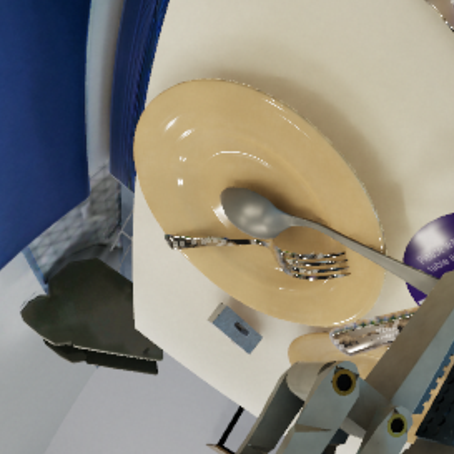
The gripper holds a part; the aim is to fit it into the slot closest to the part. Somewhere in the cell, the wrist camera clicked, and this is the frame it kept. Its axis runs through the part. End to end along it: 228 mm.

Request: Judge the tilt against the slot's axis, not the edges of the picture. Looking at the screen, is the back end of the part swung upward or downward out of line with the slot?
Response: upward

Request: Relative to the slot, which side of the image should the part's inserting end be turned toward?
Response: Right

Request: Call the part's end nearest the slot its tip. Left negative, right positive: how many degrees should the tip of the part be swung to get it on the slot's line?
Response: 6°

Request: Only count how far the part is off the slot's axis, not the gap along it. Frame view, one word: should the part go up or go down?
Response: down
